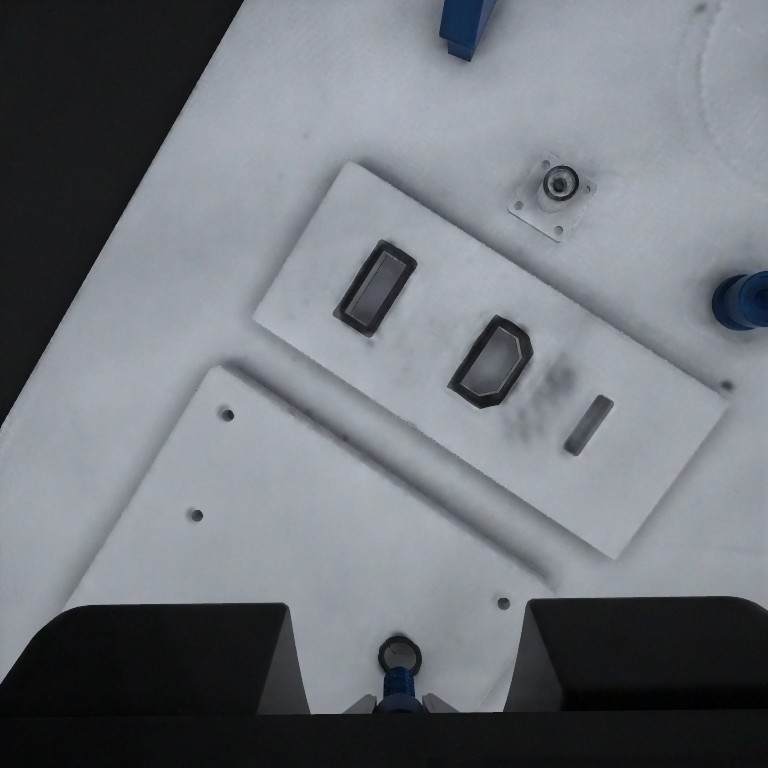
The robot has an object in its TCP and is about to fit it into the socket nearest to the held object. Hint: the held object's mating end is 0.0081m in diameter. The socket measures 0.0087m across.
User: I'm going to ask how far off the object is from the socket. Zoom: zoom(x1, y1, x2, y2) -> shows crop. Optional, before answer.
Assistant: zoom(350, 600, 470, 720)
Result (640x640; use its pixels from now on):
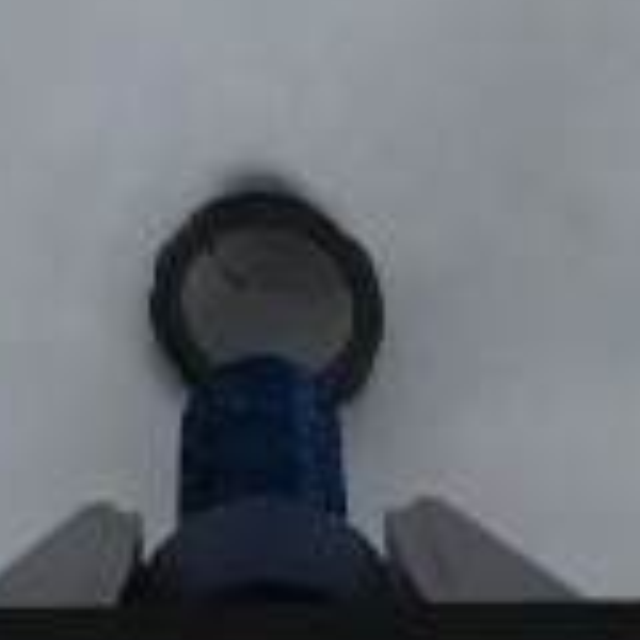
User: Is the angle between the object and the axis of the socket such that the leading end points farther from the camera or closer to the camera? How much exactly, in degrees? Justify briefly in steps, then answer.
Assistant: Leading end at [260, 430]
10 mm back along its center line: [263, 525]
If it were straight, that would be at [239, 542]
The difference has a component of 21.5 px closer to the camera
At about 20.12 px/mm, that's 21.5 / 20.12 = 1.1 mm
Its tail end leans asin(1.1 / 10) = 6° that way, so its leading end points farther from the camera
So: Farther, 6 degrees
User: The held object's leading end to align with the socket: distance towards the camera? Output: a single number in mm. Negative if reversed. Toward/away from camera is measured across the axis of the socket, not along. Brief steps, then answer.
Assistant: Leading end at [260, 430], socket at [267, 310]
Gap along the axis ≈ 2.3 mm
Pushed straight in, it lands at [264, 405]
Its miss has a component of 93.6 px farther from the camera
Scale that way ≈ 18.77 px/mm
Offset = 93.6 / 18.77 = 5.0 mm
So: +5.0
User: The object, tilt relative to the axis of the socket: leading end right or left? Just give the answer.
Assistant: Left
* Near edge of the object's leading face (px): [274, 349]
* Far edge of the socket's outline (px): [252, 391]
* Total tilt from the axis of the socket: 8 degrees
